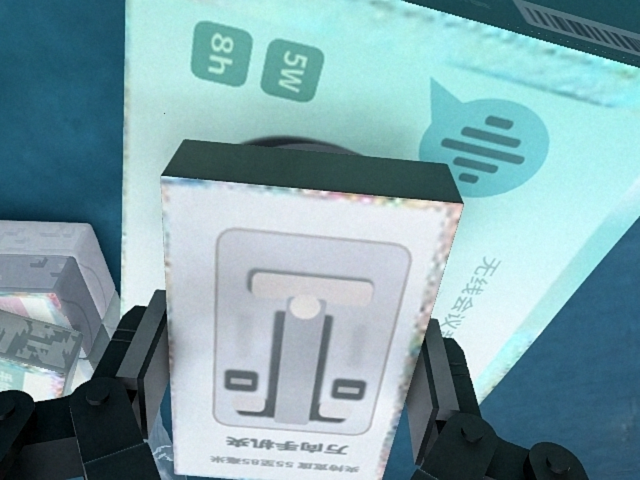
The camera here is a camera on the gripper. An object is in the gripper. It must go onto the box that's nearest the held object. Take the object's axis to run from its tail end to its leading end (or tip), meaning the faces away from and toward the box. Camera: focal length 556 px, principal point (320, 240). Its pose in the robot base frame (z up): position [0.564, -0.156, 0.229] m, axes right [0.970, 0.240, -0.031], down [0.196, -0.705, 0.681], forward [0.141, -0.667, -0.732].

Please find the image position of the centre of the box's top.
(361, 249)

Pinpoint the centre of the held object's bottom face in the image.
(298, 311)

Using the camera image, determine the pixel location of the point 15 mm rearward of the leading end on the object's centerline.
(295, 344)

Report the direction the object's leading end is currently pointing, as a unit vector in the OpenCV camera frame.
[0.03, -0.53, 0.85]

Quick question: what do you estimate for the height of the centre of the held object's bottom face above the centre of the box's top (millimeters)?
23.7

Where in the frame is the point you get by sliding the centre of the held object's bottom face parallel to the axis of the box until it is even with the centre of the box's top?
(302, 259)

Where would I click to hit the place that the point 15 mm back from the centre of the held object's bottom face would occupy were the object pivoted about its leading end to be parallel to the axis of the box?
(295, 350)

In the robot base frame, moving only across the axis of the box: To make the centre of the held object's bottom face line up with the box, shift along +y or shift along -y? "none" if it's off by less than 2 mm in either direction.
+y

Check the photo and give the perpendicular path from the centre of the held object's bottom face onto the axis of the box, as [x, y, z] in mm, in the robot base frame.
[18.5, 10.0, 0.0]

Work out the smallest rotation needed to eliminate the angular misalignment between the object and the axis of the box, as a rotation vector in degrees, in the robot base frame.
[11, 2, 0]

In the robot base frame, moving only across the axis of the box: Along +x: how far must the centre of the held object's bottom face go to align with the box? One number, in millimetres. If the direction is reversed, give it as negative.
18.5

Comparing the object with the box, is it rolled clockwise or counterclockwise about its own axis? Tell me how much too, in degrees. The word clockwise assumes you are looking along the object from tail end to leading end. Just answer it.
8° counterclockwise

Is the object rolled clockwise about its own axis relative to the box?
no

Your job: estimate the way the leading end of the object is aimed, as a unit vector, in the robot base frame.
[0.04, -0.19, -0.98]

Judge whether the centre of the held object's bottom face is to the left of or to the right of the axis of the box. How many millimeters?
20.3 mm left

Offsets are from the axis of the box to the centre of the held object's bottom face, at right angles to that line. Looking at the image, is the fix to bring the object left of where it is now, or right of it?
The fix is to bring it right.

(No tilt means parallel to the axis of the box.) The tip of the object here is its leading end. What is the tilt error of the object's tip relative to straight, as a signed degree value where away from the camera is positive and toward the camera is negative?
+11°

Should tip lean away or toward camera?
toward

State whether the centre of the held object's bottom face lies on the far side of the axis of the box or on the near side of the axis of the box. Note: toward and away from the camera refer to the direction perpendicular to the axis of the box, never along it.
far side

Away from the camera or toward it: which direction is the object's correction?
Toward the camera.
